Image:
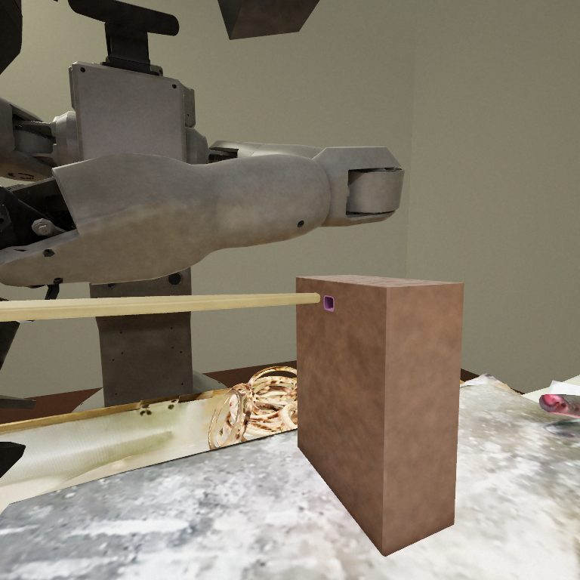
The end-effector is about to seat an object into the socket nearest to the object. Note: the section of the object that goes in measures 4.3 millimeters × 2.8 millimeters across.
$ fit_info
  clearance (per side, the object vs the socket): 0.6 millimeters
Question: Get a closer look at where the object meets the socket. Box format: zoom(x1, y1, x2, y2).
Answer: zoom(230, 210, 400, 380)
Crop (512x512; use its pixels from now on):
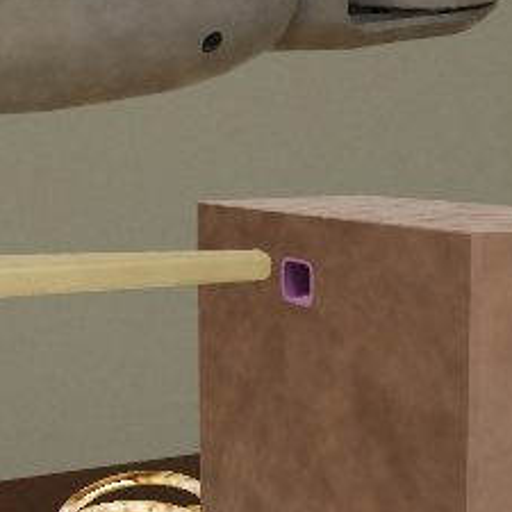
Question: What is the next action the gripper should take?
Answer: Twist the object 7° counterclockwise, as seen from its rear end. Move the object 1.9 mm down in the image and 4.1 mm farther from the camera. Then guide it straight in.
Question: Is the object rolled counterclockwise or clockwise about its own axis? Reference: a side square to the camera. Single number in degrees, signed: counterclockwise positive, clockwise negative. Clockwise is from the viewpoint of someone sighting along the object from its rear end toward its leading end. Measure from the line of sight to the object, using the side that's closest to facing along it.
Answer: -14
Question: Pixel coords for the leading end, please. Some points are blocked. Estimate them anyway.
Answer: (265, 264)
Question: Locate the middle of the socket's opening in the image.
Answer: (296, 281)
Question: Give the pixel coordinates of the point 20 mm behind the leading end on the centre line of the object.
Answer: (68, 272)
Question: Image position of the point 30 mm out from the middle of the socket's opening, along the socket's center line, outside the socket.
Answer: (14, 302)
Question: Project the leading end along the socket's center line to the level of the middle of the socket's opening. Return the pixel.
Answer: (315, 261)
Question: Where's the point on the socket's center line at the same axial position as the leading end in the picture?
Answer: (247, 285)
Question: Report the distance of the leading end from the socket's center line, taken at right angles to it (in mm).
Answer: 4.6 mm
